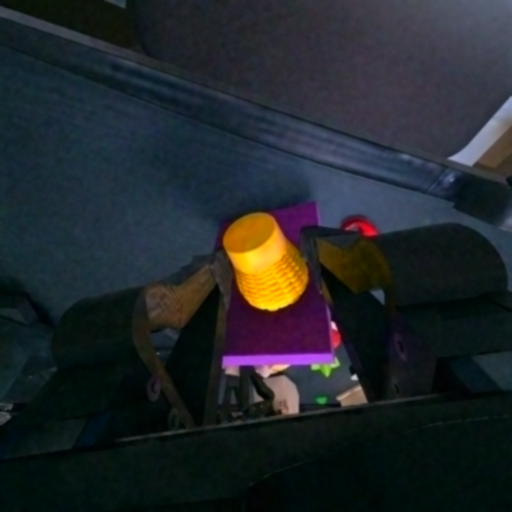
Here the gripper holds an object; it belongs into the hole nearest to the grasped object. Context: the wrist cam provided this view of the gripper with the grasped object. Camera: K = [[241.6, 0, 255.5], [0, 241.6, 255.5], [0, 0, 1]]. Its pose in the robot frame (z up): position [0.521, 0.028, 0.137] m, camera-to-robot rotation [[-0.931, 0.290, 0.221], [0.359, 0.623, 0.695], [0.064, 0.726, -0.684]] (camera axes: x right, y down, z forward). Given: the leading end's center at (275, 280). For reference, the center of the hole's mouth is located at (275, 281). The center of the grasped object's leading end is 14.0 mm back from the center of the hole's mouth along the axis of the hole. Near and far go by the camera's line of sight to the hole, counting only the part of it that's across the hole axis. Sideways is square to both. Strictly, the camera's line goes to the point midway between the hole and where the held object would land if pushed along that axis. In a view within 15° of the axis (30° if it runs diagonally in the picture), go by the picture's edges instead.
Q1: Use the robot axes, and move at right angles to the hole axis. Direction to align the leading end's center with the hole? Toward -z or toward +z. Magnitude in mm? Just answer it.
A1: 10.2 mm -z
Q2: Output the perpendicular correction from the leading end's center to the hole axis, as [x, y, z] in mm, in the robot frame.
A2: [3.1, 0.0, -10.2]
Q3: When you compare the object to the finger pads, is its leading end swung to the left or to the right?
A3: Right
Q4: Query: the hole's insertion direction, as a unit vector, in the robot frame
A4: [0.00, 1.00, 0.00]
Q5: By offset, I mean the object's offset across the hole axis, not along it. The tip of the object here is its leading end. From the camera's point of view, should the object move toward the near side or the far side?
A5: Toward the far side.
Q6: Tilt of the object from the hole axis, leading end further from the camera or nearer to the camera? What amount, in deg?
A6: 1° nearer
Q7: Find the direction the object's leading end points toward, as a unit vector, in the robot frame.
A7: [0.00, 1.00, 0.02]
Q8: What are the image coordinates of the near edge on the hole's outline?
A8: (289, 306)
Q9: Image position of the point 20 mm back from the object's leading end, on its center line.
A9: (263, 258)
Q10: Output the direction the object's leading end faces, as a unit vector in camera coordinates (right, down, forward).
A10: [0.36, 0.64, 0.68]
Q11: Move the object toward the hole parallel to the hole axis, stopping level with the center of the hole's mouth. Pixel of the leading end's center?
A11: (282, 293)
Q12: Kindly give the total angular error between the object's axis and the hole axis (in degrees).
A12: 1
